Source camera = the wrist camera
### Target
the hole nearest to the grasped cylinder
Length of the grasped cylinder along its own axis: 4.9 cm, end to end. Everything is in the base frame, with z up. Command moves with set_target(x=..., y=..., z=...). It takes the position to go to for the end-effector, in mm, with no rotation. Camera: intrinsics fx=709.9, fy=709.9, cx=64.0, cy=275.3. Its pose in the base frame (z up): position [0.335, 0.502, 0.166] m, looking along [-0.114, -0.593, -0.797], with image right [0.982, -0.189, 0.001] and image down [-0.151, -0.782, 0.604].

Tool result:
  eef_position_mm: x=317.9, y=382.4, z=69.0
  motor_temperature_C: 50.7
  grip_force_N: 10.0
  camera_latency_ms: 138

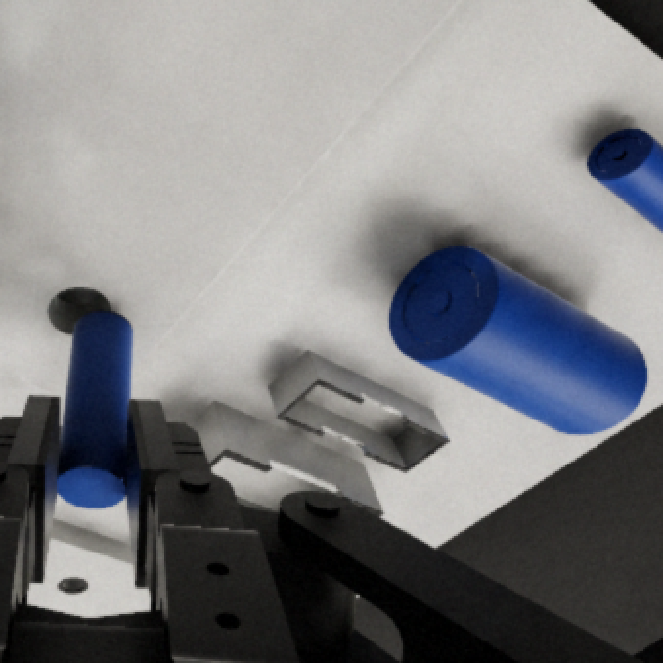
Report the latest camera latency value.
138 ms
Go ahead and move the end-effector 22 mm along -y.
set_target(x=317.9, y=360.4, z=69.0)
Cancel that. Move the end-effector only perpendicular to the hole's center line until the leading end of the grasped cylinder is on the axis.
set_target(x=312.3, y=387.7, z=69.0)
